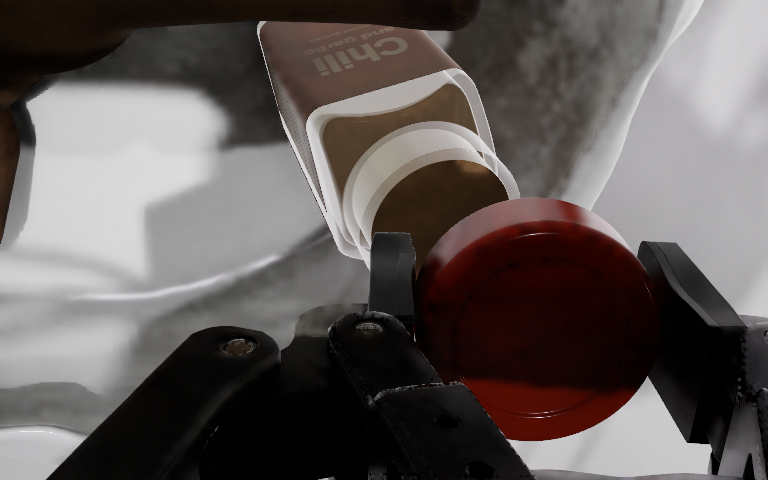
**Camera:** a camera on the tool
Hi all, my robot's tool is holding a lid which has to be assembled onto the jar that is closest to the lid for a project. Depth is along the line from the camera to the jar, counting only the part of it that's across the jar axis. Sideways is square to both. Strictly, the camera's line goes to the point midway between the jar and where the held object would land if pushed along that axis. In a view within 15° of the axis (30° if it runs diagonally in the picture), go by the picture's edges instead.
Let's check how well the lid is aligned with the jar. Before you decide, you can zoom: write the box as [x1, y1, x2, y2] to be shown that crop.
[210, 20, 670, 480]
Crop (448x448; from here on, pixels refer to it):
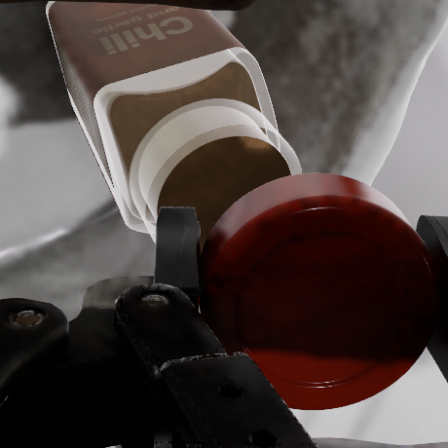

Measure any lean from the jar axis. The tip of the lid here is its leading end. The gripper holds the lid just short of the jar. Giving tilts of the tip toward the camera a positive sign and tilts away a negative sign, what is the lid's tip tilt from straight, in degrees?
-19°

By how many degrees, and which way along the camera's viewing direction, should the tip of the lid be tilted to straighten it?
19° toward the camera

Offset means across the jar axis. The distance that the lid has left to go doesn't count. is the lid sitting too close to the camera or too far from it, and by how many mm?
too far from the camera, 3.2 mm

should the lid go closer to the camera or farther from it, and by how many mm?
closer to the camera, 3.2 mm

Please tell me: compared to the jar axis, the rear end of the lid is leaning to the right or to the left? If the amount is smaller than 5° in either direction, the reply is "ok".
Left

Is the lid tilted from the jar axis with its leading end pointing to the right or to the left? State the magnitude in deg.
6° right

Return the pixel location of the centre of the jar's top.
(226, 200)

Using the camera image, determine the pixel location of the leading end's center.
(307, 277)

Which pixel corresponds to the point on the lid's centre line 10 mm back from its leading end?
(316, 299)

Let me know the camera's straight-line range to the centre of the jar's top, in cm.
18.9 cm

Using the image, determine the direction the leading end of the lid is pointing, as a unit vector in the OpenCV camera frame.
[-0.01, -0.34, 0.94]

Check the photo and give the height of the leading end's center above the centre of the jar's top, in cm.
3.22
